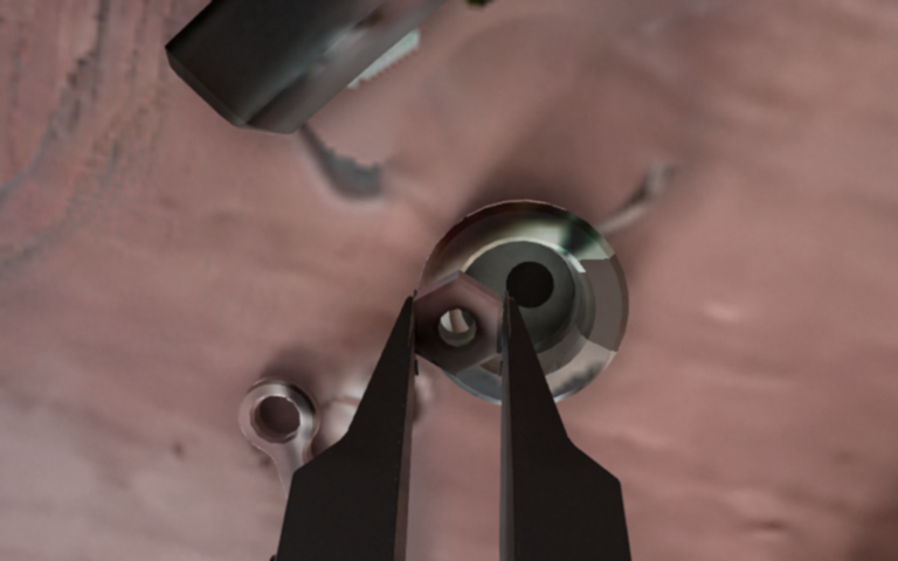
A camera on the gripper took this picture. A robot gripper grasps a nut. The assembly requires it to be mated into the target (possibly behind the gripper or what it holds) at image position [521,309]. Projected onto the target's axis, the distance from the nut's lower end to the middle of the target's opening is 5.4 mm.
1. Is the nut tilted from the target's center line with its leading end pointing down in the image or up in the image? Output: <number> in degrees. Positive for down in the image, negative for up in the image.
0
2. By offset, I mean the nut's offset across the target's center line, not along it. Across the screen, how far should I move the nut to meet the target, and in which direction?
11.0 mm to the right
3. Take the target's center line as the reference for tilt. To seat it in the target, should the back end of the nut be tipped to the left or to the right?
left
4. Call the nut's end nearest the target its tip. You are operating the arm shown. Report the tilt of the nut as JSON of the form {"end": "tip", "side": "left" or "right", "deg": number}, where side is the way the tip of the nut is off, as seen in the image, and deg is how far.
{"end": "tip", "side": "left", "deg": 5}
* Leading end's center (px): [457, 315]
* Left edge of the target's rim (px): [450, 307]
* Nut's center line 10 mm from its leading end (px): [457, 329]
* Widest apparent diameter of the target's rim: 143 px
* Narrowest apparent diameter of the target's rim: 138 px
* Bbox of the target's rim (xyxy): [451, 238, 593, 376]
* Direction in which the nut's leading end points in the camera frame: [0.02, -0.16, 0.99]
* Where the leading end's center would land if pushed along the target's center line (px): [460, 308]
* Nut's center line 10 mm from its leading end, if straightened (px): [452, 329]
